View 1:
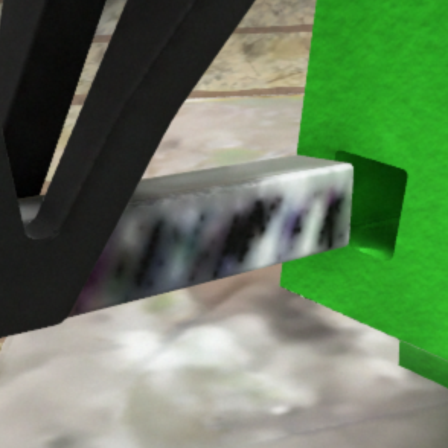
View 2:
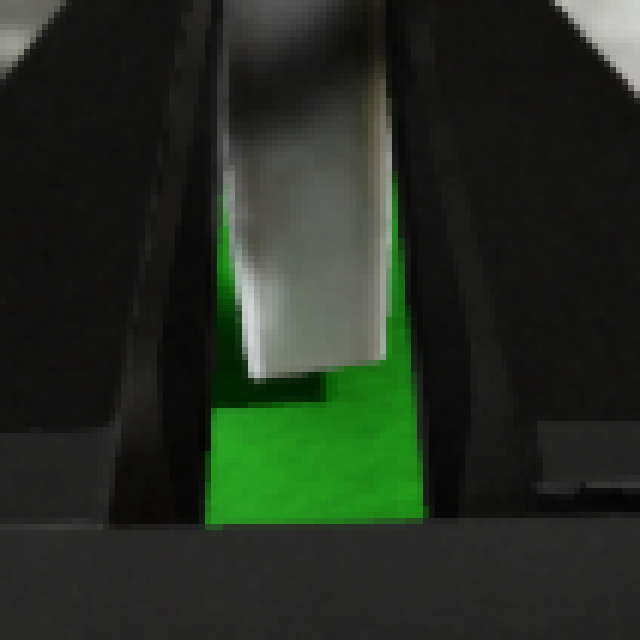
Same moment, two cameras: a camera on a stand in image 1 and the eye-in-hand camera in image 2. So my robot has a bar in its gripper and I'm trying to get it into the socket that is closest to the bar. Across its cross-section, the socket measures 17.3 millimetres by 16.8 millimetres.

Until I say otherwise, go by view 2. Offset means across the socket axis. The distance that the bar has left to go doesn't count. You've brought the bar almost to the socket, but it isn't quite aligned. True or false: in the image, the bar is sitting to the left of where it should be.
False
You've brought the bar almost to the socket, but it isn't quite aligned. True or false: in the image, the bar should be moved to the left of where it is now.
True
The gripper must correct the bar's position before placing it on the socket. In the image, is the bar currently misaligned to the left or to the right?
To the right
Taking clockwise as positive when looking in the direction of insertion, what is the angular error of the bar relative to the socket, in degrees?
-7°
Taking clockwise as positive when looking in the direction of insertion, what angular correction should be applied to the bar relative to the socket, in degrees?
7°
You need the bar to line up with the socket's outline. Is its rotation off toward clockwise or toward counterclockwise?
It's off toward counterclockwise.
